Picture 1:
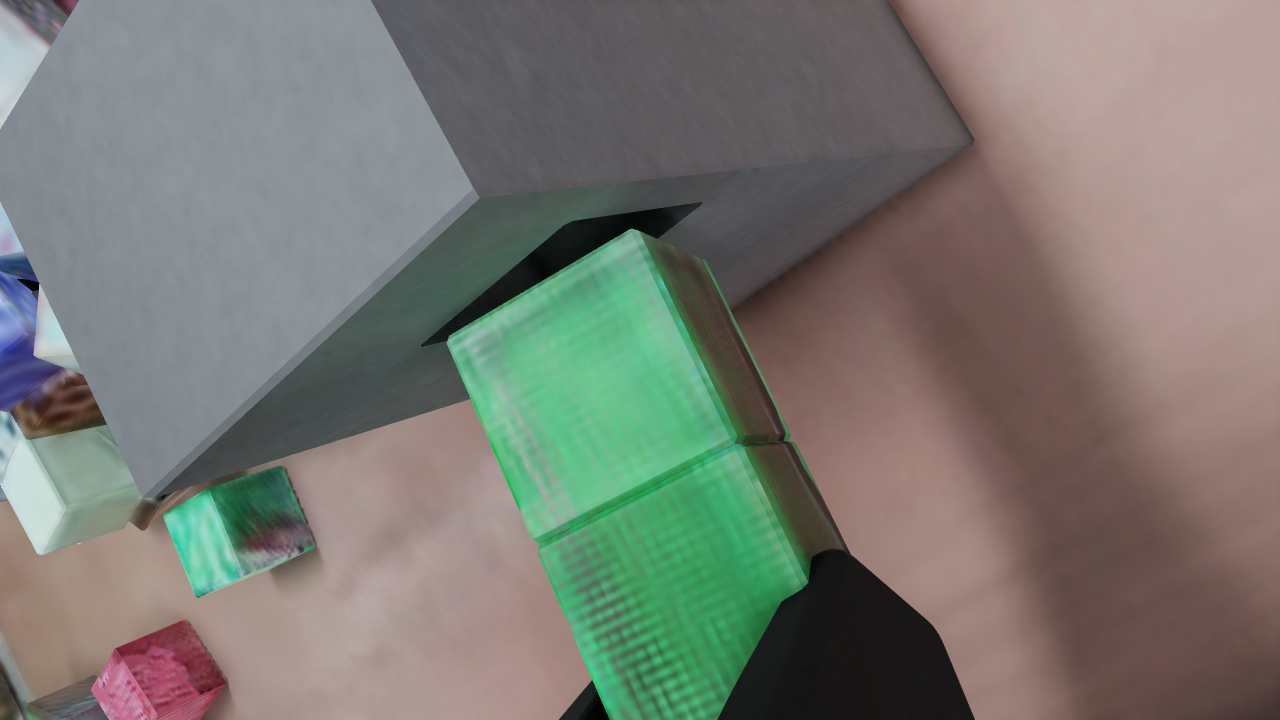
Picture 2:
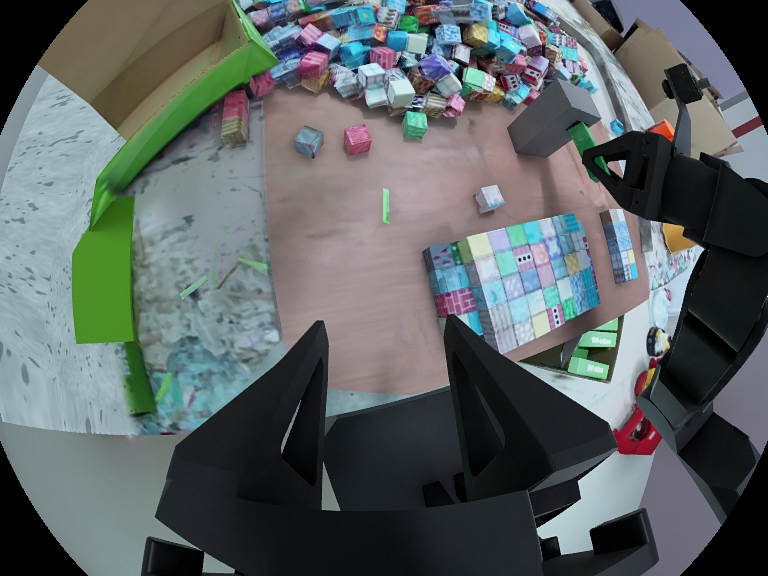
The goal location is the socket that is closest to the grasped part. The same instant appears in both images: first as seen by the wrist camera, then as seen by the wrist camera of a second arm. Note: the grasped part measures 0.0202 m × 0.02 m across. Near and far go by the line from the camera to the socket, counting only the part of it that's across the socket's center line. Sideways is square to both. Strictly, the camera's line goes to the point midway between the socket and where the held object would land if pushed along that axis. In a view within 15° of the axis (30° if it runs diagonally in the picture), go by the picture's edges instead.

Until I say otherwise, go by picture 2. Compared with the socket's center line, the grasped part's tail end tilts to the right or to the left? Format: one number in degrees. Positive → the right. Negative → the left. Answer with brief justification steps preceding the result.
Leading end at (578, 129)
20 mm back along its center line: (586, 144)
If it were straight, that would be at (585, 145)
The difference has a component of 1.2 px to the right
At about 0.86 px/mm, that's 1.2 / 0.86 = 1.4 mm
Its tail end leans asin(1.4 / 20) = 4° that way, so its leading end points to the left
Answer: 4
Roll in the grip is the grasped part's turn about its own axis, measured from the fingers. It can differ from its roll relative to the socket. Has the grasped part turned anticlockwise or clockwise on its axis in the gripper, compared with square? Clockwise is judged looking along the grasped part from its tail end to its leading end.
Clockwise
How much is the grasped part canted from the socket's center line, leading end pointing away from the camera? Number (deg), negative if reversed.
4
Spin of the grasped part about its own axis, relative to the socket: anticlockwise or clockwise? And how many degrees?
Clockwise, 19 degrees
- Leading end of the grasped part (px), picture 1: (581, 295)
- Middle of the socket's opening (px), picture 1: (564, 273)
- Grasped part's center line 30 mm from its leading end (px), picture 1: (719, 592)
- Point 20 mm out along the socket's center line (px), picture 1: (667, 458)
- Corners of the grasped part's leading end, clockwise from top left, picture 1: (441, 338), (634, 224), (705, 256), (539, 351)
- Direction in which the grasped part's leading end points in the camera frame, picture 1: [-0.42, -0.89, 0.20]
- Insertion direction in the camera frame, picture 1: [-0.48, -0.87, 0.14]
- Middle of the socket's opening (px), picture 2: (576, 127)
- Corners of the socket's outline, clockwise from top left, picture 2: (564, 130), (577, 120), (589, 124), (576, 133)
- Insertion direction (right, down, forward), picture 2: [-0.14, -0.99, 0.07]
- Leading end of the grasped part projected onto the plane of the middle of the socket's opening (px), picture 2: (577, 127)
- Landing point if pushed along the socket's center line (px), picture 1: (567, 269)
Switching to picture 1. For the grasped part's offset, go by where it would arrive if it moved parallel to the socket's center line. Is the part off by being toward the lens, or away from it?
Toward the lens, 0.9 mm.
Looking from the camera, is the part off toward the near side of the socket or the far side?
Near side
